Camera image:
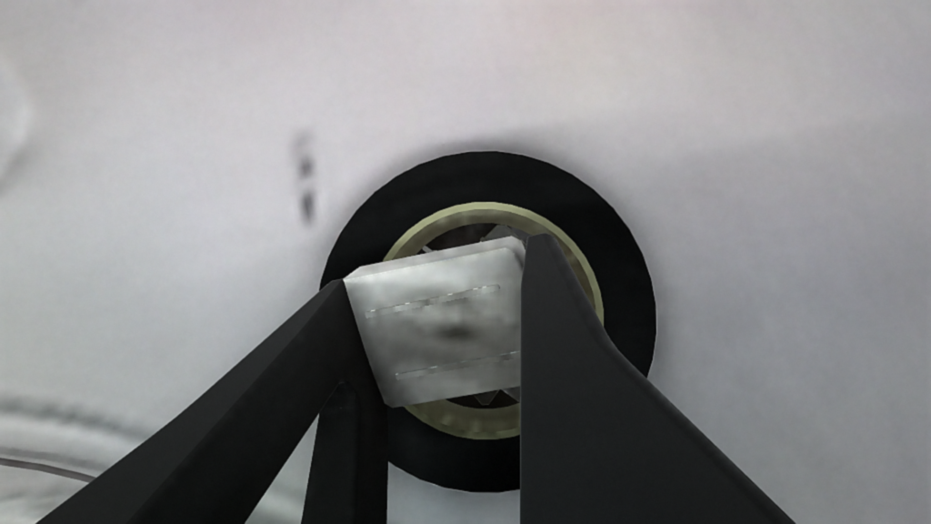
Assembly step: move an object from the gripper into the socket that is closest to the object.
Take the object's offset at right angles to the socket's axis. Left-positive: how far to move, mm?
-3.4 mm
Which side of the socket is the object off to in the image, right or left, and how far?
Left, 3.4 mm
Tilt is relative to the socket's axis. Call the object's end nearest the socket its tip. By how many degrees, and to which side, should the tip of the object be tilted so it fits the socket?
8° to the left
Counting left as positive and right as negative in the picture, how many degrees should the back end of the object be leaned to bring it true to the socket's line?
-8°
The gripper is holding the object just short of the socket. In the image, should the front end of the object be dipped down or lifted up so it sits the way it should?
down
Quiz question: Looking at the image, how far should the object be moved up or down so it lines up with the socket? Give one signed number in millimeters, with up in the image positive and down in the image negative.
-1.8 mm
